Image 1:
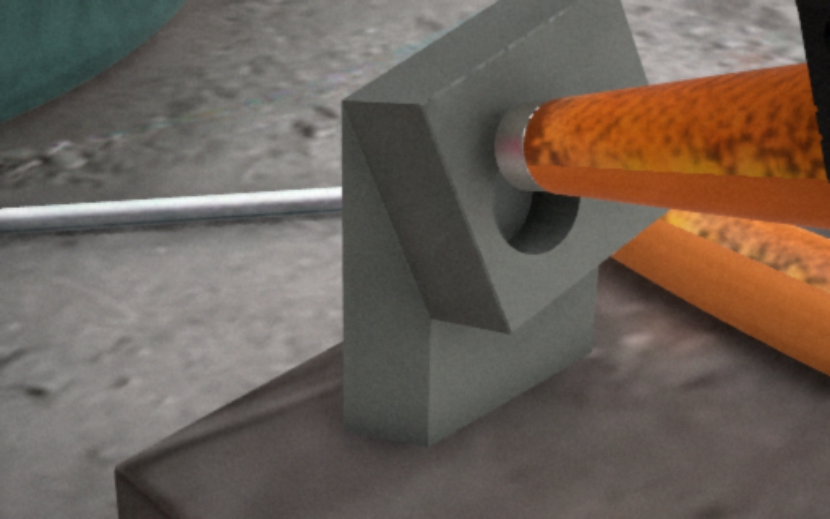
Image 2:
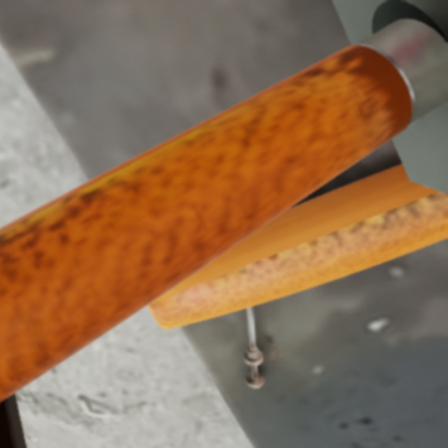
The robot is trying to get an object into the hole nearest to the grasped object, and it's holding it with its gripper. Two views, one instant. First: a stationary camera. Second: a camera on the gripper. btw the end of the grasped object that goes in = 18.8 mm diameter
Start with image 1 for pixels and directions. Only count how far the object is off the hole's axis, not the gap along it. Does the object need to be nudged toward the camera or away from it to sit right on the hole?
Away from it
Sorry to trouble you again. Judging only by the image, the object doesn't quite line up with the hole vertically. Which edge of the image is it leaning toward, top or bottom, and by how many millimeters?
Top, 9.7 mm
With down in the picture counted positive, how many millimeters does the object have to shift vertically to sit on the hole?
9.7 mm
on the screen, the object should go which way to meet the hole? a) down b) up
a
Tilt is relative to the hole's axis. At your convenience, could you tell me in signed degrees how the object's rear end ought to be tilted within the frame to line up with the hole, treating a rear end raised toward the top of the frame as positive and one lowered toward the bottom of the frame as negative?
-3°
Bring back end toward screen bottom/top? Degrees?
Toward screen bottom, 3°
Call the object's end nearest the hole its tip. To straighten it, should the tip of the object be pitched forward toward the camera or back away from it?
The tip should be pitched forward toward the camera.
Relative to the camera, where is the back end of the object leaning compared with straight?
Toward the camera
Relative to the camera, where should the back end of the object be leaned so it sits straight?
Away from the camera
